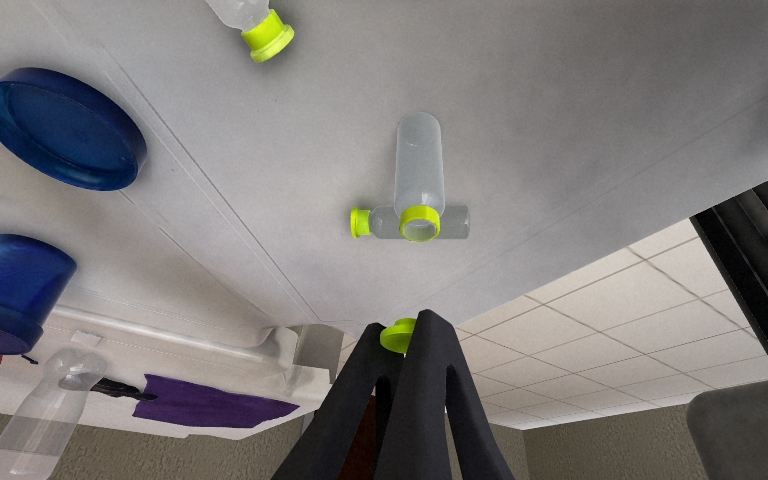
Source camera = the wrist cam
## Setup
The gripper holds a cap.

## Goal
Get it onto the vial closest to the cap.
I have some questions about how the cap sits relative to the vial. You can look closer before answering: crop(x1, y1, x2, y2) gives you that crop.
crop(290, 200, 490, 400)
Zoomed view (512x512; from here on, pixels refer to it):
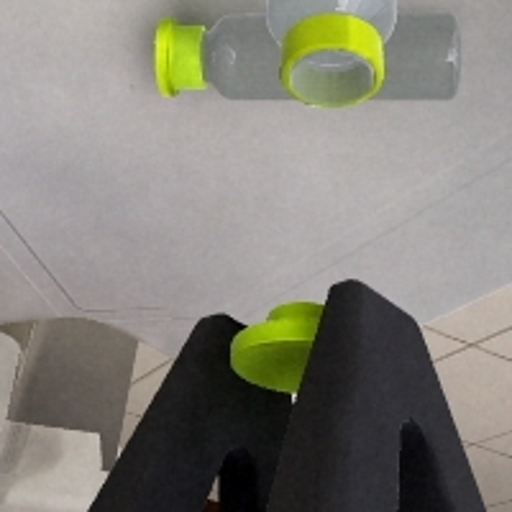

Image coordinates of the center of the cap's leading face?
(307, 317)

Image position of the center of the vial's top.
(331, 79)

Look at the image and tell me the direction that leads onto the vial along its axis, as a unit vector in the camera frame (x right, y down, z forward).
[0.06, -0.80, 0.60]

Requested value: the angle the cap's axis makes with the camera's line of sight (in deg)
67

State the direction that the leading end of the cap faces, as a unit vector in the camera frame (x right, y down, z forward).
[0.08, -0.81, 0.59]

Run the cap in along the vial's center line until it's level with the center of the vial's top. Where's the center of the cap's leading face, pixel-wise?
(311, 99)

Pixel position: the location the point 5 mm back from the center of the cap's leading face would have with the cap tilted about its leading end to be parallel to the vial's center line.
(306, 357)

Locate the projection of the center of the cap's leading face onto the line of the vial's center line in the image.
(331, 301)

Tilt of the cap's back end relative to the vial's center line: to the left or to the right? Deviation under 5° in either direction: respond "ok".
ok

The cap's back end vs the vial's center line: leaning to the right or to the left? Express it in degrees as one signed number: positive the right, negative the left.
-1

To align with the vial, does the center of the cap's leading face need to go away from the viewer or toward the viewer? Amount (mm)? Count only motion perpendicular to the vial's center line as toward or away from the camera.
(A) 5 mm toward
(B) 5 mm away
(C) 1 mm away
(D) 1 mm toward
A

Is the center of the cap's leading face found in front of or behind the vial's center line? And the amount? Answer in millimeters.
5 mm behind

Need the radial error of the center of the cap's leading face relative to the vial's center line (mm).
6
